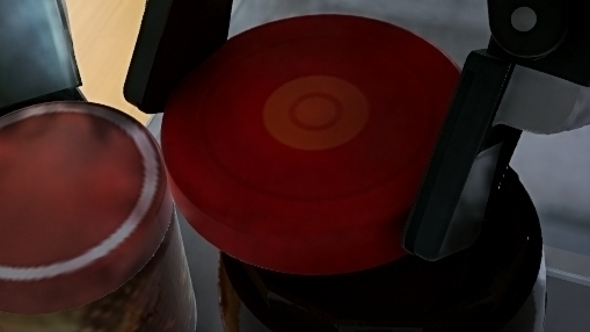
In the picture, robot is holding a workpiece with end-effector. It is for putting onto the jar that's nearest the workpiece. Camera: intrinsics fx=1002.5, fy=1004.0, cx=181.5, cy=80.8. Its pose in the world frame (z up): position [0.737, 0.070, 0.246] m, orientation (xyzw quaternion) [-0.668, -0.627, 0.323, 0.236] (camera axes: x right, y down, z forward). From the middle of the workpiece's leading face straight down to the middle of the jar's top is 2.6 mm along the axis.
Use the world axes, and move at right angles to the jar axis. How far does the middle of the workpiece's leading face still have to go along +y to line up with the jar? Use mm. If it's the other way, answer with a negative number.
9.7
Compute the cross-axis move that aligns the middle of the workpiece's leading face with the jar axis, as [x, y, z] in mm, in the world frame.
[13.7, 9.7, 0.0]
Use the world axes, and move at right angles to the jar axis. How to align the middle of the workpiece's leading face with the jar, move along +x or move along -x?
+x
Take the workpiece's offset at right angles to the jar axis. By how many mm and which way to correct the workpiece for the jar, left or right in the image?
10.9 mm right
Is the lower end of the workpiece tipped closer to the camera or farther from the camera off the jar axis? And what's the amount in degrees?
closer, 1°
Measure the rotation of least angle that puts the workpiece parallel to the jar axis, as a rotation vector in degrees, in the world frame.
[-1, 1, 0]
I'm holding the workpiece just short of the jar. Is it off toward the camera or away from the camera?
It's off away from the camera.
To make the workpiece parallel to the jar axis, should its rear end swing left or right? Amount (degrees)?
right, 1°
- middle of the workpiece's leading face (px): [319, 149]
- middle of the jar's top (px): [375, 204]
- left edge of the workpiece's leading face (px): [167, 155]
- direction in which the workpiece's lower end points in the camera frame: [0.16, 0.73, 0.67]
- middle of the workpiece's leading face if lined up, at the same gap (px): [375, 195]
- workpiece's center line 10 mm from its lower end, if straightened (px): [317, 115]
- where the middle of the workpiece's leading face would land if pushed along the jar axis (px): [319, 157]
